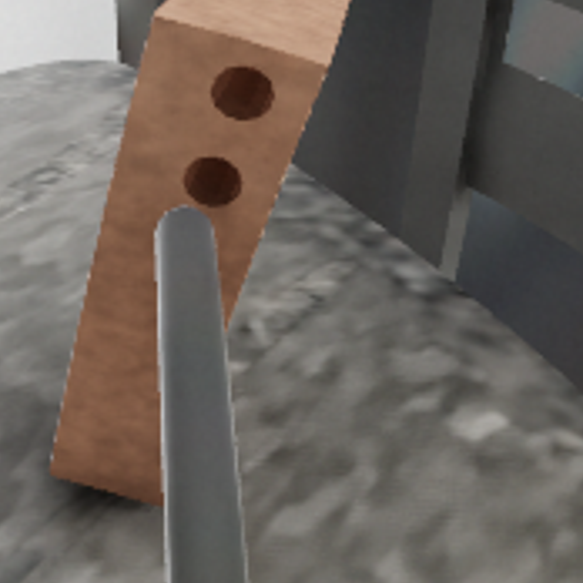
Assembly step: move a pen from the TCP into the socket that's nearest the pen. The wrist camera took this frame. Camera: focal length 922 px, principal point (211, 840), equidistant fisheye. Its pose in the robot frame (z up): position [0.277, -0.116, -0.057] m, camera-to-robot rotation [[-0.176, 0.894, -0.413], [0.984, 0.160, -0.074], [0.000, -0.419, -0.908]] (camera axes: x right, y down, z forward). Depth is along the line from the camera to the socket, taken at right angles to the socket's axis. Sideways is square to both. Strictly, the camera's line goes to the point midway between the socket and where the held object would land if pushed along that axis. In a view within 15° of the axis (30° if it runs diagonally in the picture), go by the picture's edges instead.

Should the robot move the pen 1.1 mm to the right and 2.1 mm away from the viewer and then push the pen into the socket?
No. Tilt the pen's back end 14.7° to the left, pivoting on its leading end. Then make that move, and push it straight in.
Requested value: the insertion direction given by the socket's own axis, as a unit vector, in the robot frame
[-1.00, 0.00, 0.00]
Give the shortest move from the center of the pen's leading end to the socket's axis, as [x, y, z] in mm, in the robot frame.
[0.0, 0.2, -2.4]
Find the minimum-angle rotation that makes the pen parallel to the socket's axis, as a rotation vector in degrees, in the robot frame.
[0, -7, -13]
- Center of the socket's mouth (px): (212, 181)
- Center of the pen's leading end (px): (184, 223)
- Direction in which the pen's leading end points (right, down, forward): [-0.05, -0.95, 0.31]
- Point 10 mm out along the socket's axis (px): (200, 208)
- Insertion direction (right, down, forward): [0.18, -0.89, 0.41]
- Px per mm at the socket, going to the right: 6.6
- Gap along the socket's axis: 20.0 mm
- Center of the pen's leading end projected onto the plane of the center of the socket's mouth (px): (211, 168)
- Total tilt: 14.7°
